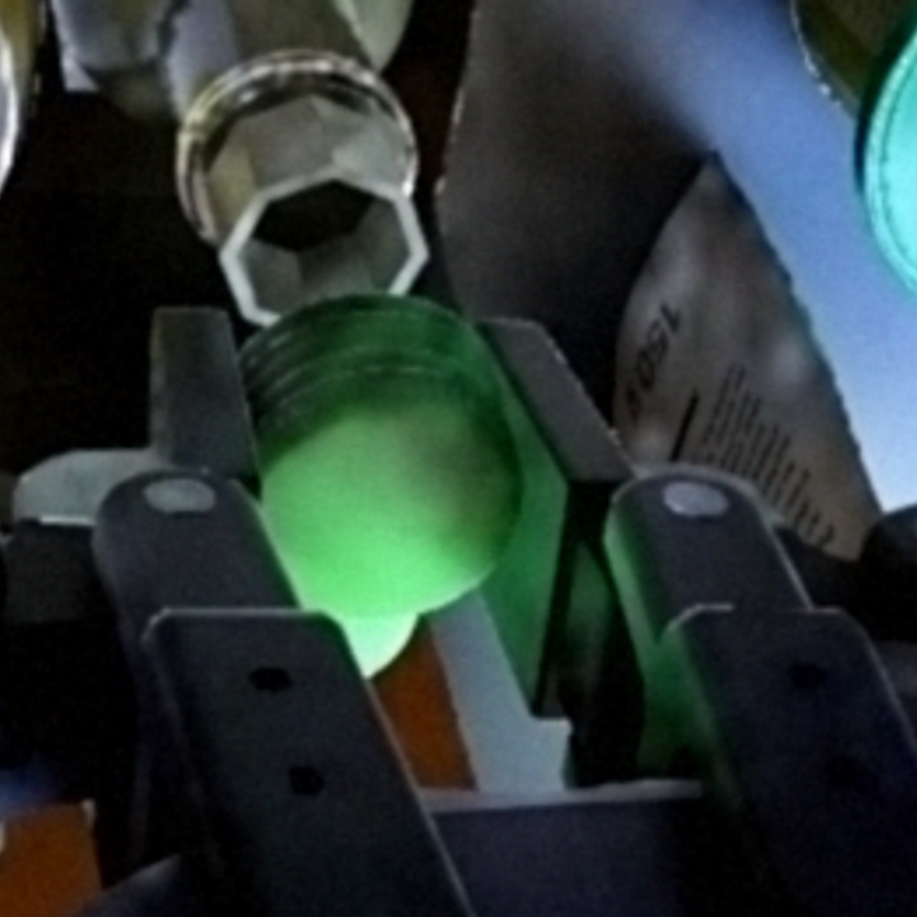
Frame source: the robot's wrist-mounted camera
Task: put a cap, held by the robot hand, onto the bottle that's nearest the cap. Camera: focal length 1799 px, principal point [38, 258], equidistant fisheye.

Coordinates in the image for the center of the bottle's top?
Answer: [324, 257]

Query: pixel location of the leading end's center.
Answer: [356, 398]

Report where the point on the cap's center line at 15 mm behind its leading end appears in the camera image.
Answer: [377, 506]

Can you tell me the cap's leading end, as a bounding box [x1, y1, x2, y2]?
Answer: [217, 282, 493, 503]

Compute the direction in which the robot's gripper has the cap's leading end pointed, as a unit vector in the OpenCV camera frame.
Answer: [0.02, -0.55, 0.84]

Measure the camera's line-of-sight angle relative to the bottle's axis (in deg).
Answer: 35 deg

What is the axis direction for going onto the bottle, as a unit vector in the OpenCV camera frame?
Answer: [-0.04, -0.54, 0.84]

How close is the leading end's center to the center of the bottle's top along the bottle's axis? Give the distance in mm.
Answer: 17.9 mm

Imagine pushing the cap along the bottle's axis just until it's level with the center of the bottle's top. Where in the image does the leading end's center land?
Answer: [323, 288]

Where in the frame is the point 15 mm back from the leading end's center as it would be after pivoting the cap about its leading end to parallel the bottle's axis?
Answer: [386, 505]

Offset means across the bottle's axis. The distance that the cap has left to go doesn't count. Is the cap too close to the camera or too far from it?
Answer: Too far

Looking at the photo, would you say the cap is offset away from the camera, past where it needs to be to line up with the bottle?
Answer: Yes

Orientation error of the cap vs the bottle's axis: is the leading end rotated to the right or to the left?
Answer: right

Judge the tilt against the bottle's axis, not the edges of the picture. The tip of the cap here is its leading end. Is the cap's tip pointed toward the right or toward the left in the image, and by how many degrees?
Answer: Toward the right, 3°

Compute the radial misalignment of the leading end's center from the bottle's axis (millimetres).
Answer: 3.7 mm
